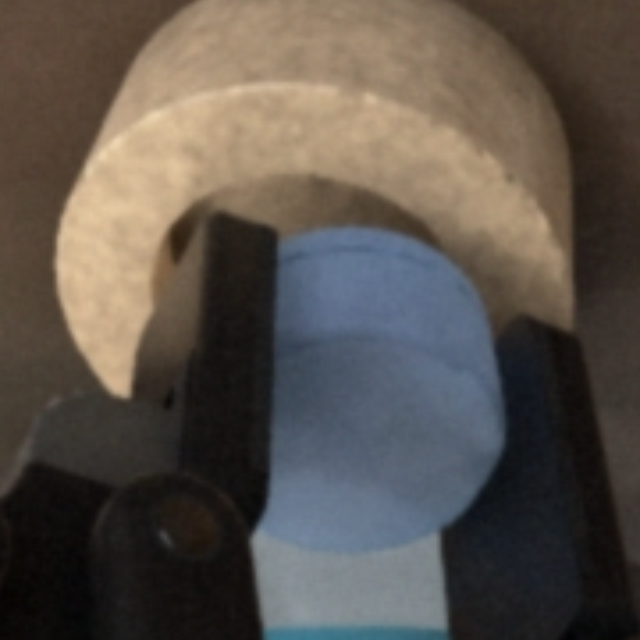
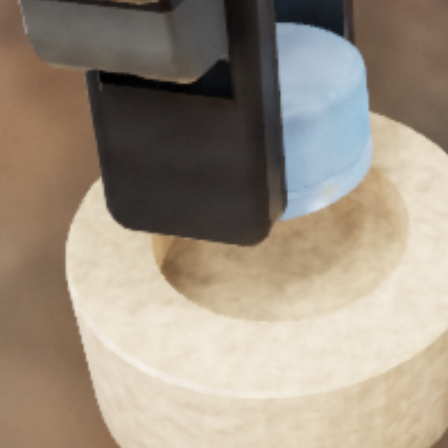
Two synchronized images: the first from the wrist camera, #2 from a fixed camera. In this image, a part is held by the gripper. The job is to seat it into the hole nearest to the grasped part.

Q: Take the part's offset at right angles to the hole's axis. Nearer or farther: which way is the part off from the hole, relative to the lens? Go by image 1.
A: Nearer
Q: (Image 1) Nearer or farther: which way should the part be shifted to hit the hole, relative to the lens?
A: Farther
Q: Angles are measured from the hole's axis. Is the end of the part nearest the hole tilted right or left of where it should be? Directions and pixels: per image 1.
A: left
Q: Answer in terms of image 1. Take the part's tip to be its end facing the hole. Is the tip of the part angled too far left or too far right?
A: Too far left
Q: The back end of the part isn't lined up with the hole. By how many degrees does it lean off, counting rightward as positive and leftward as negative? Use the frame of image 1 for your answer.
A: +9°
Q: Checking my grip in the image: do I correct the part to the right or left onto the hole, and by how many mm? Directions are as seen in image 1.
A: Left, 4.8 mm
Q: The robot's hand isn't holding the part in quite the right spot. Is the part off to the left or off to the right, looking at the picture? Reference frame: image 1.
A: It's off to the right.
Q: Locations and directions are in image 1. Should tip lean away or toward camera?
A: toward
